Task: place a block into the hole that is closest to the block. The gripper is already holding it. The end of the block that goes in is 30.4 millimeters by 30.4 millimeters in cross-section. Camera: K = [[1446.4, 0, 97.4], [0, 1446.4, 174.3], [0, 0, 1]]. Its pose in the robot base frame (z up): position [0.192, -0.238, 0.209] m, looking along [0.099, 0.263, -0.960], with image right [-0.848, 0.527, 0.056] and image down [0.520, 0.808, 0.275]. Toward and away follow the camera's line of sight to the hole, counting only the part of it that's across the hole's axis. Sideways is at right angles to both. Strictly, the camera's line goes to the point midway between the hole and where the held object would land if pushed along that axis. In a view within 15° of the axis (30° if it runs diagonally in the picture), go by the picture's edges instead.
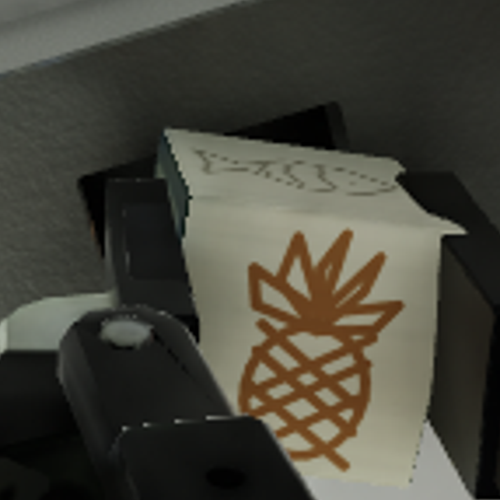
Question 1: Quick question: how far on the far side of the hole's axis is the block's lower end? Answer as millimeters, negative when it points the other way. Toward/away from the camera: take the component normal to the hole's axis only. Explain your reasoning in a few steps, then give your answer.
Leading end at [258, 256], hole at [240, 263]
Gap along the axis ≈ 1.1 mm
Pushed straight in, it lands at [257, 253]
Its miss has a component of 2.0 px nearer to the camera
Scale that way ≈ 7.3 px/mm
Offset = 2.0 / 7.3 = 0.3 mm
Answer: -0.3
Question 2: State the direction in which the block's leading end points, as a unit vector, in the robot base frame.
[0.01, 0.01, -1.00]
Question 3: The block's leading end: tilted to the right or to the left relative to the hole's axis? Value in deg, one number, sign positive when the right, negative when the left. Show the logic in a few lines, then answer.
Leading end at [258, 256]
30 mm back along its center line: [304, 344]
If it were straight, that would be at [303, 348]
The difference has a component of 2.1 px to the right
At about 9.34 px/mm, that's 2.1 / 9.34 = 0.2 mm
Its back end leans asin(0.2 / 30) = 0° that way
Answer: 0
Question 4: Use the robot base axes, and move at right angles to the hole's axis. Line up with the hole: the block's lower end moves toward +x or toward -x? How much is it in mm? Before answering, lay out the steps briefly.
Move to the right ≈ -2.4 mm, along [-0.99, 0.11, 0.00]
Move further from the camera ≈ 0.3 mm, along [0.11, 0.99, 0.00]
x: -2.4 × -0.99 + 0.3 × 0.11 = 2.4 mm
Answer: +x, 2.4 mm
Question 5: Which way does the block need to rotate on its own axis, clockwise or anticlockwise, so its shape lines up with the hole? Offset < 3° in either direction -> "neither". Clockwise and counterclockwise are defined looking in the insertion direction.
anticlockwise
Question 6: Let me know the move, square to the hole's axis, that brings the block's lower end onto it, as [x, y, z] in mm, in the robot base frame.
[2.4, 0.0, 0.0]
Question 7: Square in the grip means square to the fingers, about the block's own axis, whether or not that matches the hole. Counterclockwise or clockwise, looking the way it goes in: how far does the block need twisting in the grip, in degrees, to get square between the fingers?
counterclockwise, 8 degrees
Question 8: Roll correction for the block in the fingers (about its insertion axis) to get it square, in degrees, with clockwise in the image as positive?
-8°
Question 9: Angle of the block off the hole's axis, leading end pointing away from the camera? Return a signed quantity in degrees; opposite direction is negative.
1
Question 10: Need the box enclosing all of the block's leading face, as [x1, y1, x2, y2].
[122, 125, 397, 380]
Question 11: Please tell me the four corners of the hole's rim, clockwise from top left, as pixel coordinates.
[73, 178], [338, 99], [400, 344], [148, 418]
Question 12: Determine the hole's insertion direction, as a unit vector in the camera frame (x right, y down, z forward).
[-0.06, -0.28, 0.96]
